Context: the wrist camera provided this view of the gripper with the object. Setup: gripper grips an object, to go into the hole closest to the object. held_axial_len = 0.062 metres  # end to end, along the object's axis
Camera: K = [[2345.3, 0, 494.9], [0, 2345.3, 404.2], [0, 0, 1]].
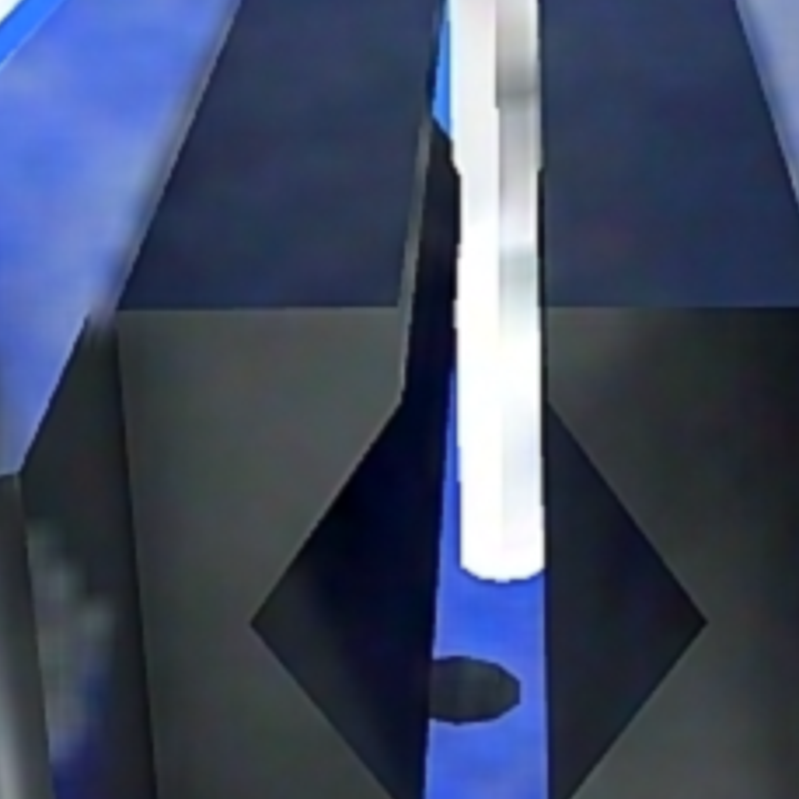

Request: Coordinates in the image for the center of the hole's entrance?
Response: (458, 689)
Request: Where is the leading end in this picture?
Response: (504, 558)
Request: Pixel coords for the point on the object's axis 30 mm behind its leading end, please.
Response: (495, 43)
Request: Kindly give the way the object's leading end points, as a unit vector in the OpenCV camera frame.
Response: [0.02, 0.90, 0.43]
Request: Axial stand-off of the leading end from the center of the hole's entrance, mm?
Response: 7 mm
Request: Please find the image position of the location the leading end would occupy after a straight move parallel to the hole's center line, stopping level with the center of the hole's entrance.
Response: (498, 668)
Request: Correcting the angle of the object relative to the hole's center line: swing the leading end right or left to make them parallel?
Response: Left
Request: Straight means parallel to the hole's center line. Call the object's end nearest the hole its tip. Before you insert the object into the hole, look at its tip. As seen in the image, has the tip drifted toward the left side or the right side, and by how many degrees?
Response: The right side, 3.5 degrees
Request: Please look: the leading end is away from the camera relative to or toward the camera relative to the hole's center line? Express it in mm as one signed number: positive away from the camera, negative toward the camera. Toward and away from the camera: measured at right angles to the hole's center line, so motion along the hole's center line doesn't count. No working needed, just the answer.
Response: +2
